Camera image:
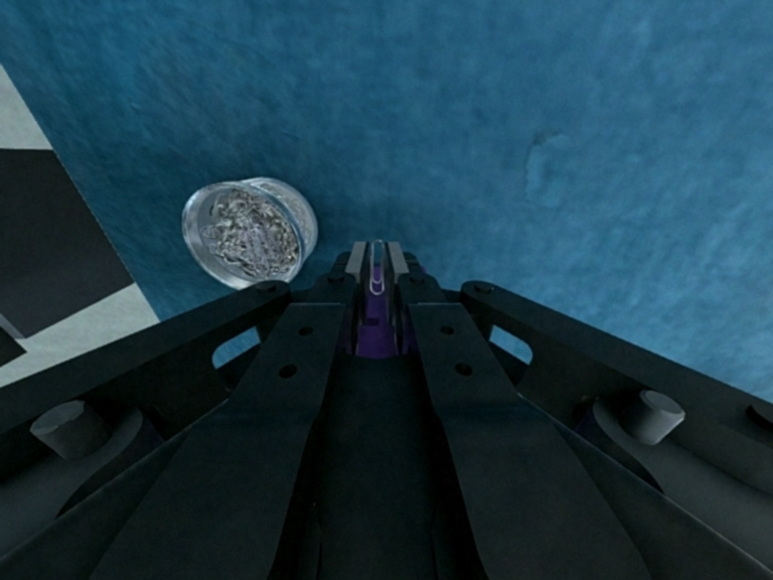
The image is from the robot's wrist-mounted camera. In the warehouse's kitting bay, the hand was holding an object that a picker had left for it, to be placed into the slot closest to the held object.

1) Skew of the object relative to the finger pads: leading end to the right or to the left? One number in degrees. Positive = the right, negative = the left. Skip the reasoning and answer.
0
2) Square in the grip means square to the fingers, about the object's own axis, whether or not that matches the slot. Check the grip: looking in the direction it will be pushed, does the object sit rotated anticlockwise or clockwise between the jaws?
It sits rotated clockwise between the jaws.
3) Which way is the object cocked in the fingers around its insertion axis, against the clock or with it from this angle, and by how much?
With the clock, 15°
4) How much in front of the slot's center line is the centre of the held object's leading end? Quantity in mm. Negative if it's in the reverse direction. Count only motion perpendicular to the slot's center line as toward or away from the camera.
-14.9
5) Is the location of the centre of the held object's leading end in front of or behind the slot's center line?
Behind
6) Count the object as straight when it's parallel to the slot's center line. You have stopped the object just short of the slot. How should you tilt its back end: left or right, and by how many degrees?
Left, 2°
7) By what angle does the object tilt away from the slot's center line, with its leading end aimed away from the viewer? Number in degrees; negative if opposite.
-9
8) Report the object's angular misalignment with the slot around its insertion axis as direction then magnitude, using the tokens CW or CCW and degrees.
CW 14
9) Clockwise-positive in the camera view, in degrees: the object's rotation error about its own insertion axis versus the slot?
14°
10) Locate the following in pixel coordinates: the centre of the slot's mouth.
(366, 321)
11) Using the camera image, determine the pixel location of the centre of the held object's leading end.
(376, 294)
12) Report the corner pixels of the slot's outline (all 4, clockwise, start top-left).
(353, 318), (379, 317), (379, 325), (352, 326)
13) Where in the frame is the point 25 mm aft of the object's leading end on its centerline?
(377, 247)
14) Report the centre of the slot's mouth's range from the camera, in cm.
11.4 cm
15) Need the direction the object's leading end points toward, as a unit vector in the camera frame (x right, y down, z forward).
[-0.02, 0.93, 0.36]
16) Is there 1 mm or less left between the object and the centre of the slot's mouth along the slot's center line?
No
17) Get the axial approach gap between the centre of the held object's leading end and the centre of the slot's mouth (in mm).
6.4 mm
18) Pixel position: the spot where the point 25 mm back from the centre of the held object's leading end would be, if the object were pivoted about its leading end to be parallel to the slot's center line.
(376, 249)
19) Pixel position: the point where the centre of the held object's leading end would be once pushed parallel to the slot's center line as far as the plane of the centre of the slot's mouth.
(377, 304)
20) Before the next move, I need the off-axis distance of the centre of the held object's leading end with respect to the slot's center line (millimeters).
16.0 mm
